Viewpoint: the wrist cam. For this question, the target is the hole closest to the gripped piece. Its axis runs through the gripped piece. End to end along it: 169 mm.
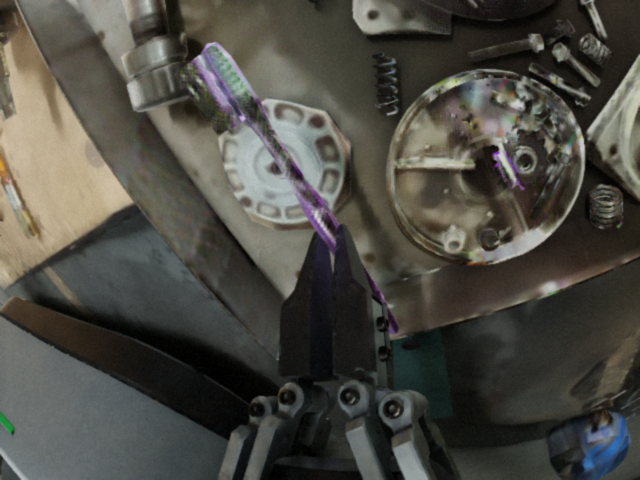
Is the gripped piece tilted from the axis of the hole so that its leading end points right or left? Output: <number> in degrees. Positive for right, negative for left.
+7
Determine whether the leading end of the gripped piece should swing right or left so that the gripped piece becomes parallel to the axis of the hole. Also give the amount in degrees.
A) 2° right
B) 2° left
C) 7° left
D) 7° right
C
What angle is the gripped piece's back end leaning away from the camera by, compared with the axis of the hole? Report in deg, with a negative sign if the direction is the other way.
-7
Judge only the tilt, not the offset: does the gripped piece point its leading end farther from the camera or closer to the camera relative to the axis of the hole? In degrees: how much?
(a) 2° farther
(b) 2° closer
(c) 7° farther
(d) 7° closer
c
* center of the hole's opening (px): (410,345)
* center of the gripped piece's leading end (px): (394,332)
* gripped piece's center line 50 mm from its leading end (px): (362,283)
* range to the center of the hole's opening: 20.0 cm
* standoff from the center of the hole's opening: 15 mm
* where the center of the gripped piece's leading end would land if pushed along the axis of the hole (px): (399,347)
